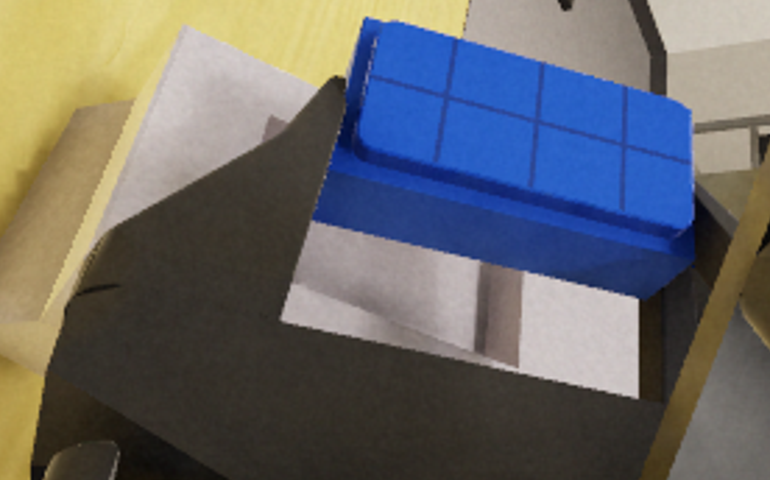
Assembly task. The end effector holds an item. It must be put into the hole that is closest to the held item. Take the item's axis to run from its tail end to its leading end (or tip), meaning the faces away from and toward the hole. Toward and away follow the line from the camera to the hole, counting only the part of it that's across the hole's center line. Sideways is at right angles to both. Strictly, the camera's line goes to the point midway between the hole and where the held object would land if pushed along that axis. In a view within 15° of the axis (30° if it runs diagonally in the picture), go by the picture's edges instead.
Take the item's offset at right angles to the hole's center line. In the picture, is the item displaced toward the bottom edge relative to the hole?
Yes
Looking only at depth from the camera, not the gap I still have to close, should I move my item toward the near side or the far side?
Toward the far side.
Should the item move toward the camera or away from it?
away
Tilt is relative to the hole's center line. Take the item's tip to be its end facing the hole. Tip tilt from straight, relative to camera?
15° away from the camera.
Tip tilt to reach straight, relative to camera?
15° toward the camera.
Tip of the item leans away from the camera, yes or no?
Yes
